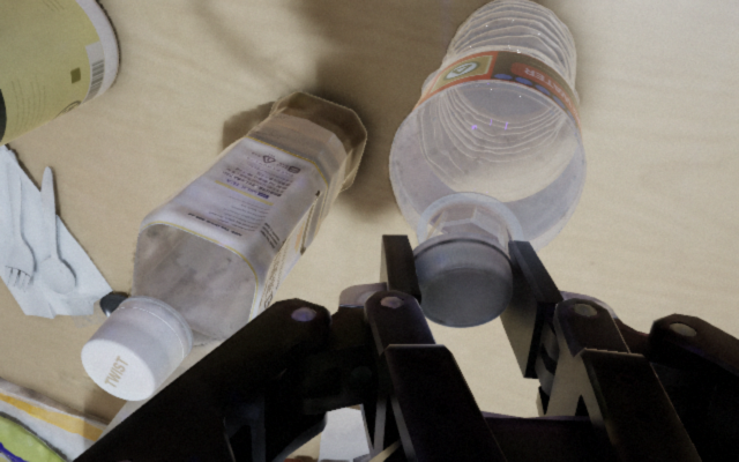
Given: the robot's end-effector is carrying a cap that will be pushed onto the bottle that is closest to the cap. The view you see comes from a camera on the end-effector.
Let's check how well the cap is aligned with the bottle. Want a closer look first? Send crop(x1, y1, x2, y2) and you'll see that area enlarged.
crop(370, 200, 560, 390)
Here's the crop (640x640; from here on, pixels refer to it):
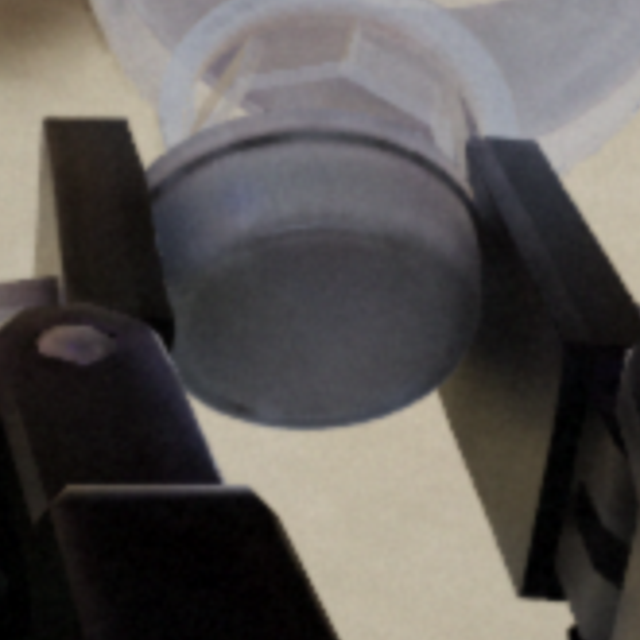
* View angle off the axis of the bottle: 34°
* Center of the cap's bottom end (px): (294, 232)
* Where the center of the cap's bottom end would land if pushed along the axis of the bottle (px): (300, 207)
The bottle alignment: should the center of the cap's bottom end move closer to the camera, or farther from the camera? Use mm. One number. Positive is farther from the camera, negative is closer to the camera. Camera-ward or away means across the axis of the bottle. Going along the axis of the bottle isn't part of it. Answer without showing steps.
-3
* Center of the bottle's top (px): (324, 185)
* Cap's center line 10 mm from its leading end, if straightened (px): (275, 305)
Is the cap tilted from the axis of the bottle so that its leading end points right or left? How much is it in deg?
Left, 15°
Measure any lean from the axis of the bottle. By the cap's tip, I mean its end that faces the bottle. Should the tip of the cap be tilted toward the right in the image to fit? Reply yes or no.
yes
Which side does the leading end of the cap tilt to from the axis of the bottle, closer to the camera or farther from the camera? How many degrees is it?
Closer, 5°
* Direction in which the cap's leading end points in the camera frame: [0.01, -0.63, 0.78]
